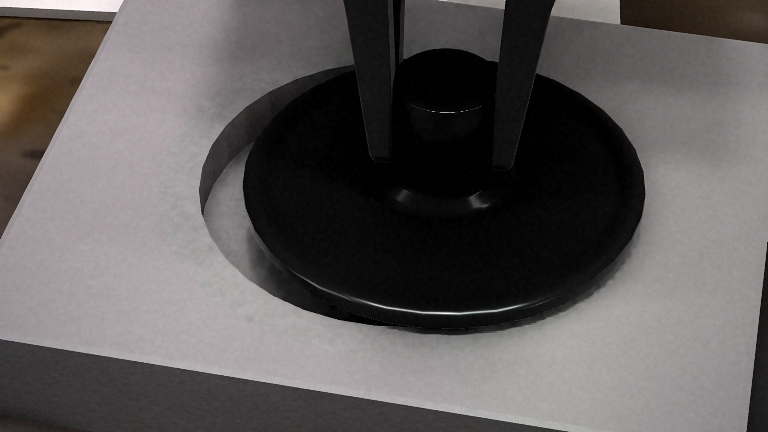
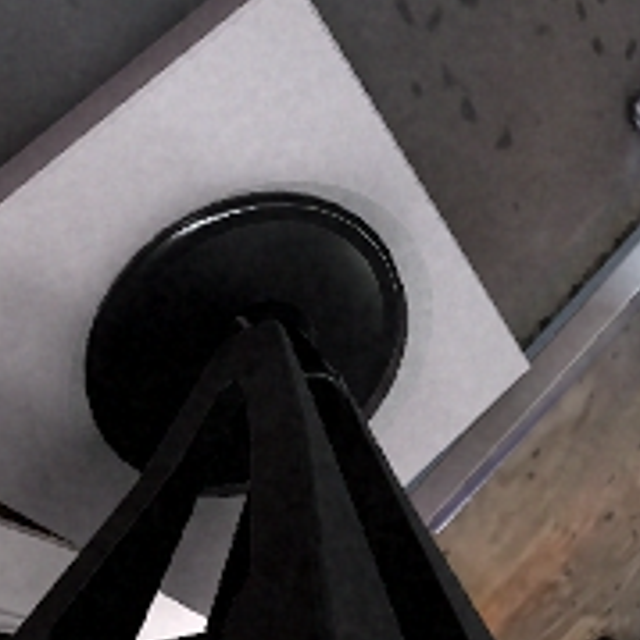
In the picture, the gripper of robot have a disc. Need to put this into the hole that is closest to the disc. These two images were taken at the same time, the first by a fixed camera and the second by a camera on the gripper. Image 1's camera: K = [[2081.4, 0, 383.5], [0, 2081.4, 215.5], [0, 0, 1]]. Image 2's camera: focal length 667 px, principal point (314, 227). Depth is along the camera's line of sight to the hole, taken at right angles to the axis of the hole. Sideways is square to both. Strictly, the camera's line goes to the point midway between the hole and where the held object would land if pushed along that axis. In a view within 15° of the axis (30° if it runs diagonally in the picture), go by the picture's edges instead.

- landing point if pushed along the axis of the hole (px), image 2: (254, 343)
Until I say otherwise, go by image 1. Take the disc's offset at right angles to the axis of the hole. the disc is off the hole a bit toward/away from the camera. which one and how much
toward, 2.2 mm
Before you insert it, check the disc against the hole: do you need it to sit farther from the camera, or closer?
Farther
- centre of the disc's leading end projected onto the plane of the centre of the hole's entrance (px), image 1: (443, 193)
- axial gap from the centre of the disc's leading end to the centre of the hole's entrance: 0.7 mm
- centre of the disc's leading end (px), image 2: (255, 344)
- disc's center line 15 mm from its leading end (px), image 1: (445, 129)
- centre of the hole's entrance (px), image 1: (400, 184)
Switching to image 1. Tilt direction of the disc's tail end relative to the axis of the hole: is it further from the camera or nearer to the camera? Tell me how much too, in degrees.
further, 0.6°
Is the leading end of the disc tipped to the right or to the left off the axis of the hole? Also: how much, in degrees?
right, 0.5°
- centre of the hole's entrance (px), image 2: (272, 365)
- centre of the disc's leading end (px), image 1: (443, 190)
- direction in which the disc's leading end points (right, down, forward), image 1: [0.00, 0.75, 0.66]
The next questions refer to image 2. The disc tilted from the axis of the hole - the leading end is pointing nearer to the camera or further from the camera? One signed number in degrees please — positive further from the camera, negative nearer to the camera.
-0.7
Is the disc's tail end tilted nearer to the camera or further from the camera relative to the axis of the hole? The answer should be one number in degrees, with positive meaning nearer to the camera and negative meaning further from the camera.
-0.7
